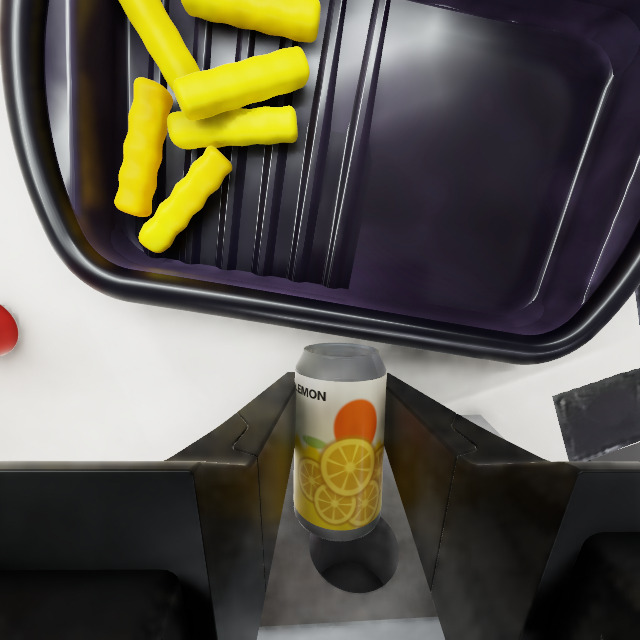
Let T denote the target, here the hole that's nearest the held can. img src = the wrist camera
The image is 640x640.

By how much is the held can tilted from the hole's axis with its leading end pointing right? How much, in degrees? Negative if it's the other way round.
+1

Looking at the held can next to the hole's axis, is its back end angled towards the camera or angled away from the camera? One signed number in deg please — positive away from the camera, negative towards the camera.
+10

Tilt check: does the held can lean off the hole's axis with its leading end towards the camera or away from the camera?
Towards

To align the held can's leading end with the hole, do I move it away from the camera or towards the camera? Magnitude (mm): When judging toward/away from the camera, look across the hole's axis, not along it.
Towards, 2 mm

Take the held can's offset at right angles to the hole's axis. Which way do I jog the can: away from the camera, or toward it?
toward
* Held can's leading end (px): (336, 508)
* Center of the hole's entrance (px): (353, 543)
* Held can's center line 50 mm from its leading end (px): (340, 357)
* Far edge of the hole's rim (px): (353, 505)
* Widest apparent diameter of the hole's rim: 94 px
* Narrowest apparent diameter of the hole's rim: 83 px
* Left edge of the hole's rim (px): (308, 538)
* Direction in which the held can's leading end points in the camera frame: [-0.02, 1.00, 0.09]
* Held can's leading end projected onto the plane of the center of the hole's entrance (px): (336, 535)
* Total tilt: 10 deg
